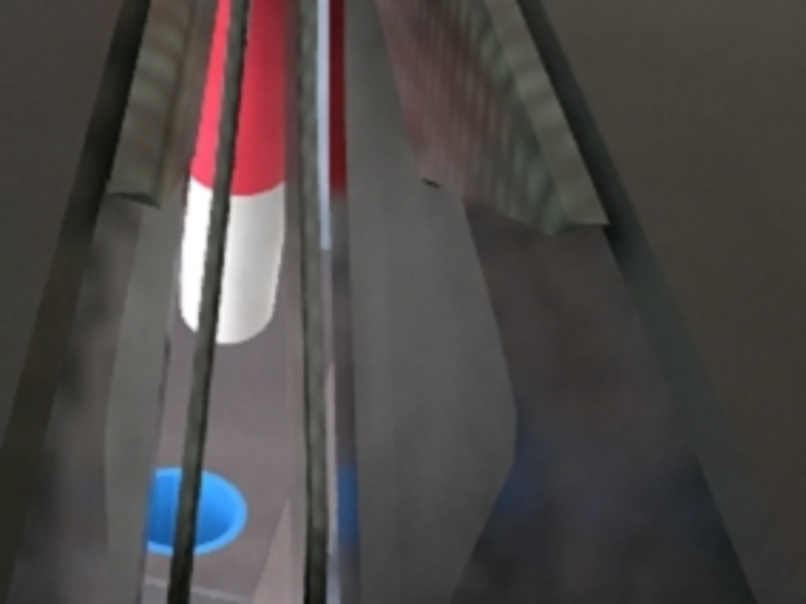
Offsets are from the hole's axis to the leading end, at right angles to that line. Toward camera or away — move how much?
2.6 mm toward the camera.
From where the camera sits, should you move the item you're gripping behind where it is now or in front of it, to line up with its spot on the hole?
In front
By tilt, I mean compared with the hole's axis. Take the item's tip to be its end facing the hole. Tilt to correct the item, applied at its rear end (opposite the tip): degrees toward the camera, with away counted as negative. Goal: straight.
-21°
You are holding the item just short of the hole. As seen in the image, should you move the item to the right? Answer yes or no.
No
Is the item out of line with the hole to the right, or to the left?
right
